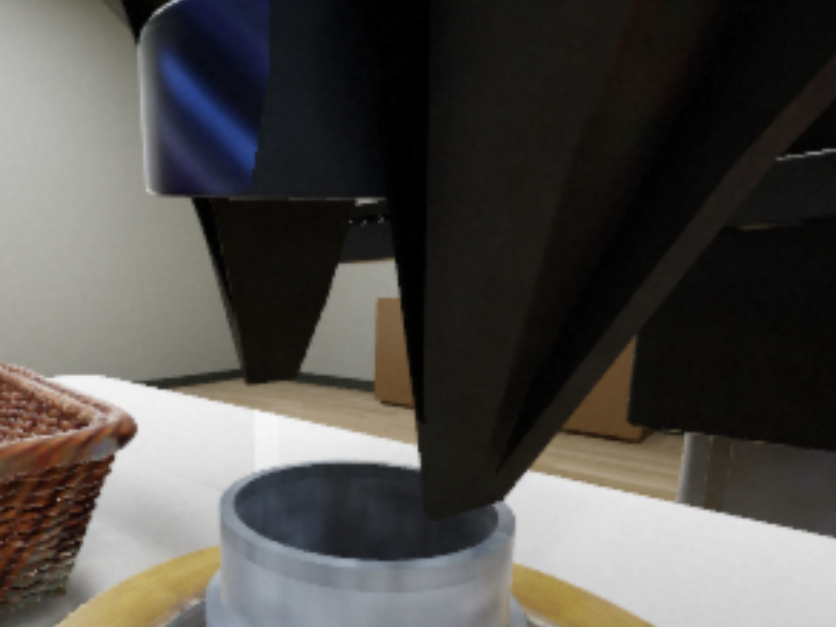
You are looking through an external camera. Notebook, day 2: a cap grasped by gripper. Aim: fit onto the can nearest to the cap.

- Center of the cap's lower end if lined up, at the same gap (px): (367, 196)

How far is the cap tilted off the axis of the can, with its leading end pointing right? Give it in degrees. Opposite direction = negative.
-3

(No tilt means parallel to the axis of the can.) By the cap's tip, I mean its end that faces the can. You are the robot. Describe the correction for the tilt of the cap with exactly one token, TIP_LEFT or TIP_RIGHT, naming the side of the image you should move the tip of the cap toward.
TIP_RIGHT

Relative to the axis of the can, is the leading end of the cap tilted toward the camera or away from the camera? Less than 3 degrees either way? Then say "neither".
Away

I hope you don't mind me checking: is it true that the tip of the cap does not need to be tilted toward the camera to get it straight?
No
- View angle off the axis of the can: 69 degrees
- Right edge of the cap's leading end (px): (551, 197)
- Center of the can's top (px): (360, 500)
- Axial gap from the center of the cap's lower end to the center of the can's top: 4.08 cm
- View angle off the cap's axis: 89 degrees

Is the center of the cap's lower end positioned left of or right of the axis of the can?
Left

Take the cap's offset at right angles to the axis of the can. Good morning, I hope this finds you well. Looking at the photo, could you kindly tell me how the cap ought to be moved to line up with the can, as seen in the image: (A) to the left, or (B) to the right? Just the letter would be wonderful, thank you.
B
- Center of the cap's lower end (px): (343, 196)
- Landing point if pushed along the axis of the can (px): (339, 501)
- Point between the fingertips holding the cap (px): (351, 429)
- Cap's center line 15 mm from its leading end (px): (351, 60)
